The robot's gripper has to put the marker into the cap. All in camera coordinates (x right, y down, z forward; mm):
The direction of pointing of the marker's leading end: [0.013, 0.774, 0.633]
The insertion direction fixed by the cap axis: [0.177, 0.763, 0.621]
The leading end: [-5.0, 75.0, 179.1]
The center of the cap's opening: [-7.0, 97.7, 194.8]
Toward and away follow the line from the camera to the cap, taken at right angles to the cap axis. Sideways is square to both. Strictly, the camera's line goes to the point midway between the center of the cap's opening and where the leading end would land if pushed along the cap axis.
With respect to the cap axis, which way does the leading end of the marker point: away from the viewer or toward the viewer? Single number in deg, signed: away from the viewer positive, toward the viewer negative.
4
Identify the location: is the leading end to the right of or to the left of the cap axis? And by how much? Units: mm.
Right, 7.2 mm
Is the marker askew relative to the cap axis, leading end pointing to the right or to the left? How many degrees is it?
Left, 9 deg
